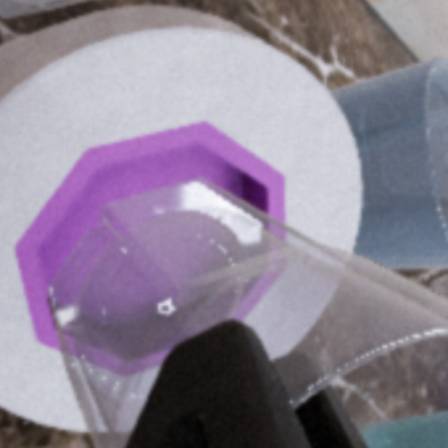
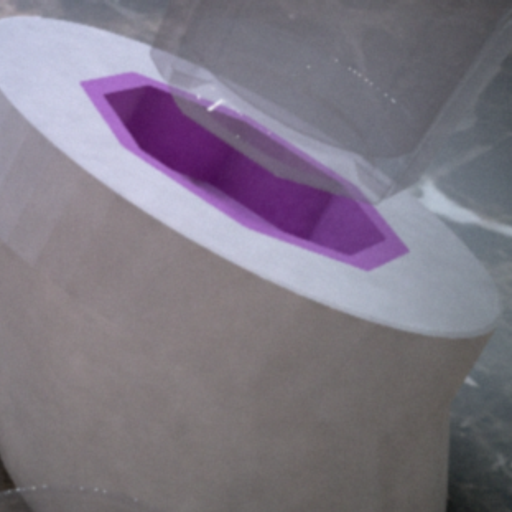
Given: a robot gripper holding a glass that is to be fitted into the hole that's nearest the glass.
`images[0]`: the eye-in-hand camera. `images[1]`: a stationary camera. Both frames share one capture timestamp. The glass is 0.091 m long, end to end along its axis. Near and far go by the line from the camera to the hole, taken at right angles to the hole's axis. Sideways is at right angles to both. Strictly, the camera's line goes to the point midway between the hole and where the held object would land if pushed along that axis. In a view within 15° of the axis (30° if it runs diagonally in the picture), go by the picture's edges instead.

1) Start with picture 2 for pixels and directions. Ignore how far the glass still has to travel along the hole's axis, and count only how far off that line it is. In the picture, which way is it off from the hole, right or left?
right

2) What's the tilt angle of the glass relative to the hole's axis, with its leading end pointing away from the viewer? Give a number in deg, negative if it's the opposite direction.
5.4

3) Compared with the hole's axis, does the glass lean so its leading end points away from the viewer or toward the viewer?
away

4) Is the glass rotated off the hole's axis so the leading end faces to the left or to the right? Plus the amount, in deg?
right, 0.6°

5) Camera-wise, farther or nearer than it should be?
Farther

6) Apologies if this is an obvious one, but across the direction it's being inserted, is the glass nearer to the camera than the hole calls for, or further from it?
further
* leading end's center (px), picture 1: (166, 292)
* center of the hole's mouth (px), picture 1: (161, 259)
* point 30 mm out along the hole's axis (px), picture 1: (203, 321)
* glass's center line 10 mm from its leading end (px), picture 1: (181, 311)
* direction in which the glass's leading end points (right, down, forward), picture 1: [-0.44, -0.24, 0.87]
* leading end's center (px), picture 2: (281, 121)
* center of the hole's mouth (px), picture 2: (245, 167)
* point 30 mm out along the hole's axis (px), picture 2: (310, 52)
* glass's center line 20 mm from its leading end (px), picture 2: (322, 46)
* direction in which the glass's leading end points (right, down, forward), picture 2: [-0.43, 0.81, 0.40]
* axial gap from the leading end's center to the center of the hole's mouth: 12 mm
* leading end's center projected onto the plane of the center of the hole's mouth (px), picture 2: (255, 168)
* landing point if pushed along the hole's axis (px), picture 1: (150, 268)
